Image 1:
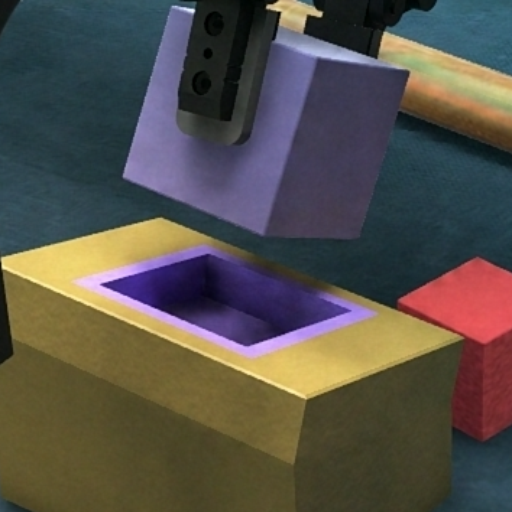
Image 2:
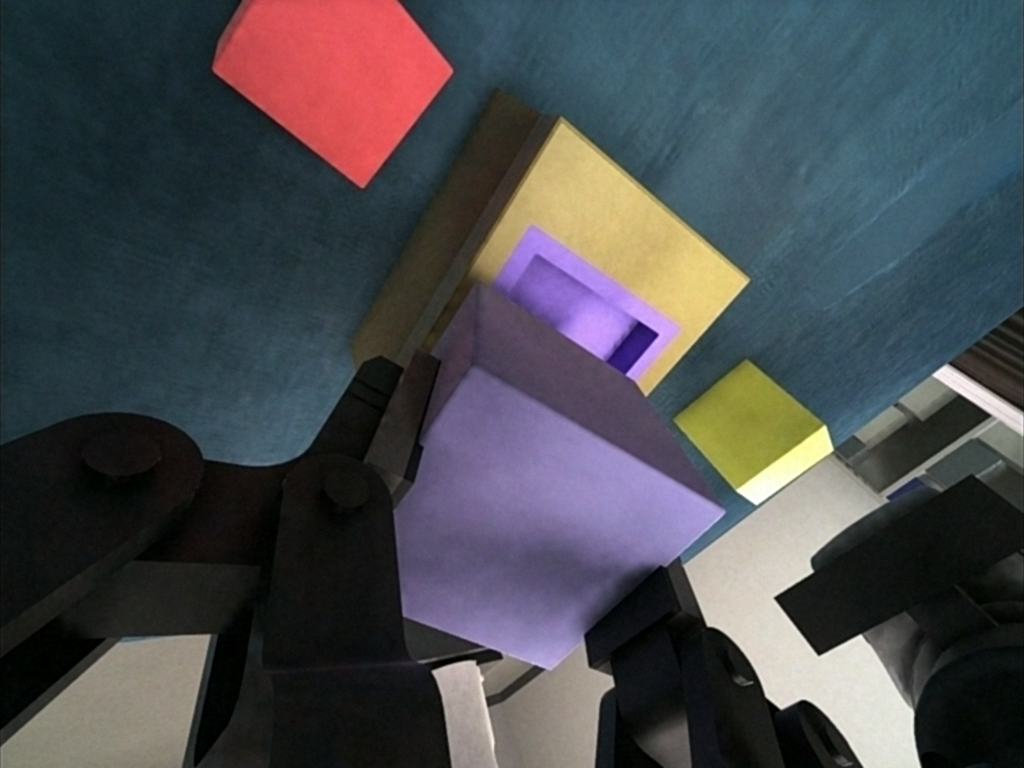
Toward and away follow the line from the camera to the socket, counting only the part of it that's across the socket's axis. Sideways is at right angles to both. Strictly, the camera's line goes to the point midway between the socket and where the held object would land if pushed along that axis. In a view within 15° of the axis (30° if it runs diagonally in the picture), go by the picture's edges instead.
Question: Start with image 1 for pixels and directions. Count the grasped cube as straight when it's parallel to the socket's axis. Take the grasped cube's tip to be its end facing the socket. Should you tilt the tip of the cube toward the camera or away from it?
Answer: away
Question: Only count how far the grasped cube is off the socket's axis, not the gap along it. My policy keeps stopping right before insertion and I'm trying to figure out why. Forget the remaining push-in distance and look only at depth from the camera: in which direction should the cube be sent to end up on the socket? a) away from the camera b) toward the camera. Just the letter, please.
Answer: b
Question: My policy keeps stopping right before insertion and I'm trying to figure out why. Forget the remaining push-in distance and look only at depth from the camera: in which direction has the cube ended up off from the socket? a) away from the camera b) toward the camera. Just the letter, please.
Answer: a
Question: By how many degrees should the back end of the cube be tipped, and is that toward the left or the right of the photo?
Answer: 7°, toward the left.
